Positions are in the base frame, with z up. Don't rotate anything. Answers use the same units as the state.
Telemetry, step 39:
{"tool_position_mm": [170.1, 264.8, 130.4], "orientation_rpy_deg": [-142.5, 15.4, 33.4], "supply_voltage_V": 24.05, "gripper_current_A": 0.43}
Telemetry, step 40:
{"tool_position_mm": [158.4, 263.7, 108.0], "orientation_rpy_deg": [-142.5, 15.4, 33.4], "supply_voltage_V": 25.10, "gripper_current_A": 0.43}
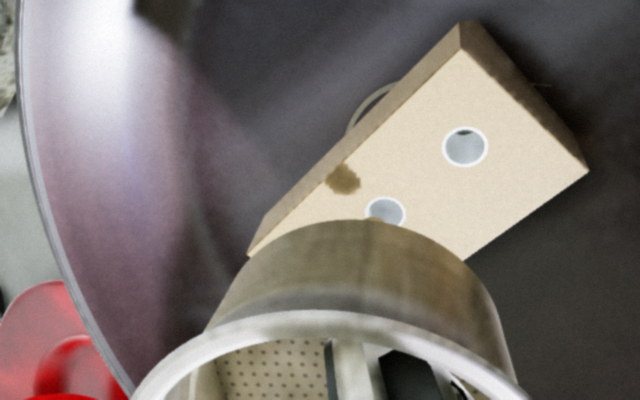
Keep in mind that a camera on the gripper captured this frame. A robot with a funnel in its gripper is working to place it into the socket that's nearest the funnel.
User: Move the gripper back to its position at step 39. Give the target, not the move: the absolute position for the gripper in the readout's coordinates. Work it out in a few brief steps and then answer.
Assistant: Now at [158.4, 263.7, 108.0]
Move by [11.7, 1.1, 22.4]
x: 158.4 + 11.7 = 170.1
y: 263.7 + 1.1 = 264.8
z: 108.0 + 22.4 = 130.4
Final answer: [170.1, 264.8, 130.4]
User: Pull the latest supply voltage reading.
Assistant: 25.10 V
